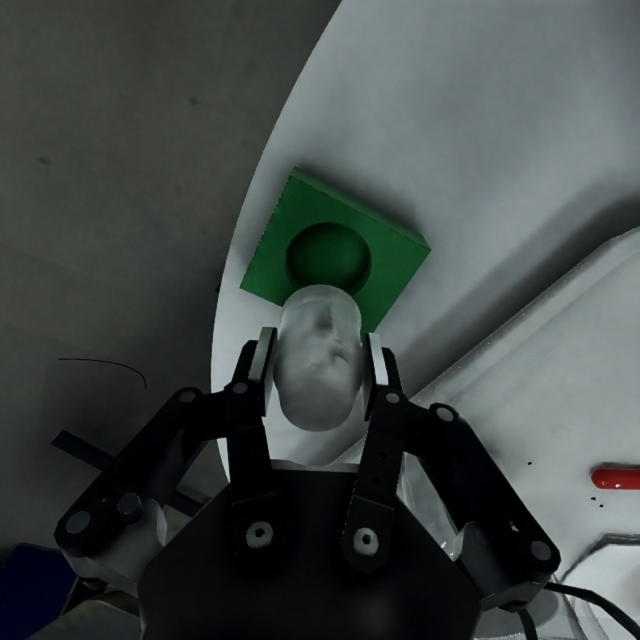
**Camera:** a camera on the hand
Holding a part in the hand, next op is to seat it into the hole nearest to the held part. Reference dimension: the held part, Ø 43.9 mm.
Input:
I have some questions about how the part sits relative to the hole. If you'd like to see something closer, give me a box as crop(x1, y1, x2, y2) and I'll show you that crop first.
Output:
crop(190, 210, 470, 490)
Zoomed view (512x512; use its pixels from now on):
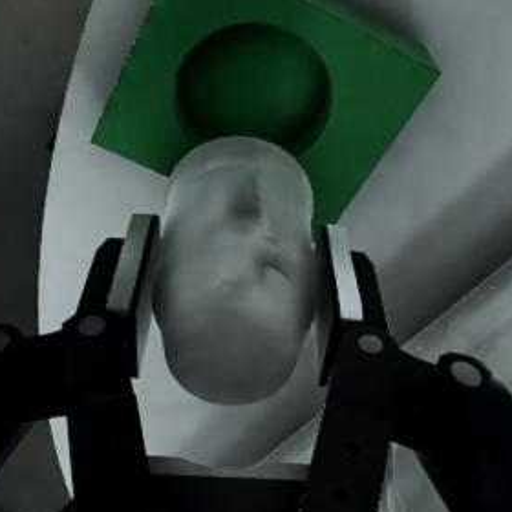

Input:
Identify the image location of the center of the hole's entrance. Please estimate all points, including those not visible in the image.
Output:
[252, 101]

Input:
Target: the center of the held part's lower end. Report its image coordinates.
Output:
[238, 202]

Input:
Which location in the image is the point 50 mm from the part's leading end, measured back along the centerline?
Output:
[233, 304]

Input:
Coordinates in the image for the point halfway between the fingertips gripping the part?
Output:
[237, 238]

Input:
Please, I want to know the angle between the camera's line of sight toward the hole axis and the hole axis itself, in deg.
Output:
23 degrees

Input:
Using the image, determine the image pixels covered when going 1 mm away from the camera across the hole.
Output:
3.2

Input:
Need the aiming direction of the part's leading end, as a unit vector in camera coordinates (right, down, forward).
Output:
[0.03, -0.48, 0.88]

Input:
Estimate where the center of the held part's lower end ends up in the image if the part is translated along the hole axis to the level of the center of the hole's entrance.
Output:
[239, 186]

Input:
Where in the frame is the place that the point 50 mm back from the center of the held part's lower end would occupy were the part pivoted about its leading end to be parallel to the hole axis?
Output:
[235, 311]

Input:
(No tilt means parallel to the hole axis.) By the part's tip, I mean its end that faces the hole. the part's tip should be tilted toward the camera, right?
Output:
yes

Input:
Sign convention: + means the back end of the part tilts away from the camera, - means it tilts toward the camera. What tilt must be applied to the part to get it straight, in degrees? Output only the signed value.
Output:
+2

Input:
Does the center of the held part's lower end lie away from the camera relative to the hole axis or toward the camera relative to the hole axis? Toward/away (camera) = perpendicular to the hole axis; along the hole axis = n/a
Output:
away

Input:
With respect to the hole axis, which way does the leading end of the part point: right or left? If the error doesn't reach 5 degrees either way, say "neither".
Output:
neither
